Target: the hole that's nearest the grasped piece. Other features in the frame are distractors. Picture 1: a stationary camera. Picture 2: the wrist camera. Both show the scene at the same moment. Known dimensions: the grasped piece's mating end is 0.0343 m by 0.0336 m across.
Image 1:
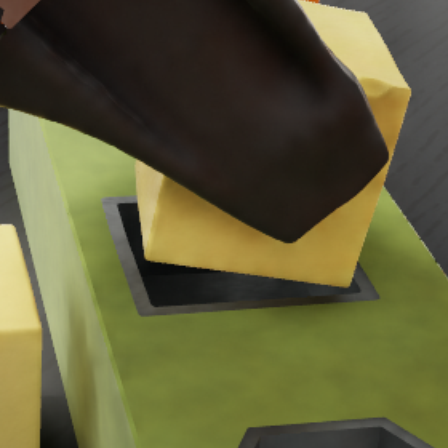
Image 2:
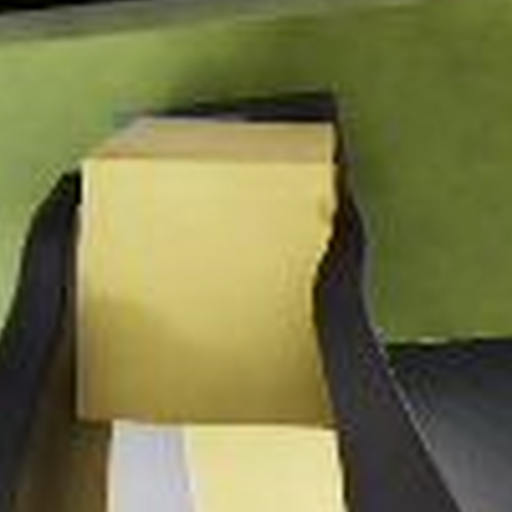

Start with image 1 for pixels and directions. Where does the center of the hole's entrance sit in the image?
[233, 247]

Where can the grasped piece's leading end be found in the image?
[237, 225]

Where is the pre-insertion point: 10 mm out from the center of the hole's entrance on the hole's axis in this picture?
[238, 193]

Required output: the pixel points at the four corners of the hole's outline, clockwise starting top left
[114, 203], [305, 196], [364, 295], [151, 307]

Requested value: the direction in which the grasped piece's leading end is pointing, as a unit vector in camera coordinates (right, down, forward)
[-0.24, 0.83, 0.51]

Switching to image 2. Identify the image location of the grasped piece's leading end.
[235, 220]

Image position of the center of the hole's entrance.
[237, 212]

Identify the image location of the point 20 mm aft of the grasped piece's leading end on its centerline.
[221, 257]

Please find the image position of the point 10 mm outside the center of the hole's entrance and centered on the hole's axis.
[231, 237]

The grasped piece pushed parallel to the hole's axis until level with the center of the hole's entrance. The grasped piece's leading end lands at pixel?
[237, 210]

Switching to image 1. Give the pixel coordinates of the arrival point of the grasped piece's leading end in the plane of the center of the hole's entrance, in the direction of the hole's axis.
[235, 247]

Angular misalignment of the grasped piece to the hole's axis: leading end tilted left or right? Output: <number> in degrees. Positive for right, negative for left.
-8

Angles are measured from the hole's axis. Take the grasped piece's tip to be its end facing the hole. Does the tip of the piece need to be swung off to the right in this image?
Yes.

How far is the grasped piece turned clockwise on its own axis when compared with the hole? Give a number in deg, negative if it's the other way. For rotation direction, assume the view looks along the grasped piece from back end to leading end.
7

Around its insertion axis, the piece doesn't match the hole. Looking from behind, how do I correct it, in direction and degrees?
Counter-clockwise by 7°

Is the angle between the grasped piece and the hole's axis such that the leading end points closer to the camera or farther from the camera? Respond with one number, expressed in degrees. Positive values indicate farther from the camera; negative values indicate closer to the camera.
-2

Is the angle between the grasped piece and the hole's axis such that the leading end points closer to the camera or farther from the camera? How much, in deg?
2° closer

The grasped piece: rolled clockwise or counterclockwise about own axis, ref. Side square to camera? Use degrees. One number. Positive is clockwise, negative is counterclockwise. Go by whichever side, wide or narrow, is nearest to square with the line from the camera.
-13

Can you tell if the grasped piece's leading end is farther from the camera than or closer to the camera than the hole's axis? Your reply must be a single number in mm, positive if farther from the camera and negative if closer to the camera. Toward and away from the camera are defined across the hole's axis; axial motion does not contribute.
0

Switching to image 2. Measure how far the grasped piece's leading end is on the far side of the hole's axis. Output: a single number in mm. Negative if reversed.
0

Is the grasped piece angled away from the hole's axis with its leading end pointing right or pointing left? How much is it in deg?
2° right
